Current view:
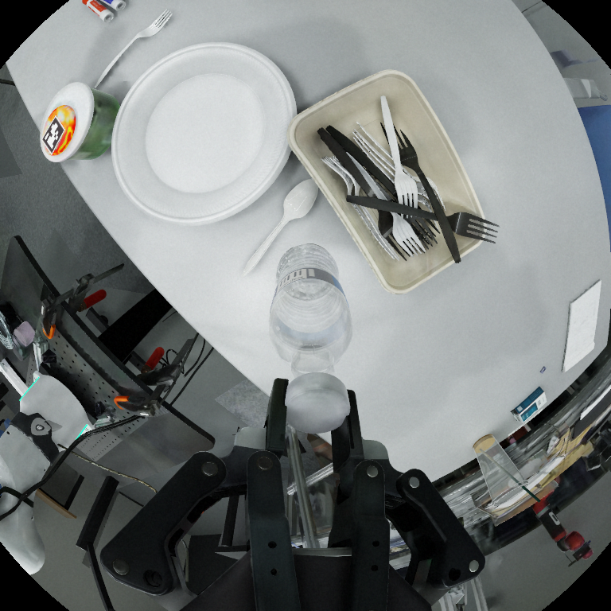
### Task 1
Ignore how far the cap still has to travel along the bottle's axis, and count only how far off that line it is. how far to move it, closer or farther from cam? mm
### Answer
farther, 6.2 mm
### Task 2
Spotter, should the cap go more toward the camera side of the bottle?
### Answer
No
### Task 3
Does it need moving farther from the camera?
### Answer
Yes.
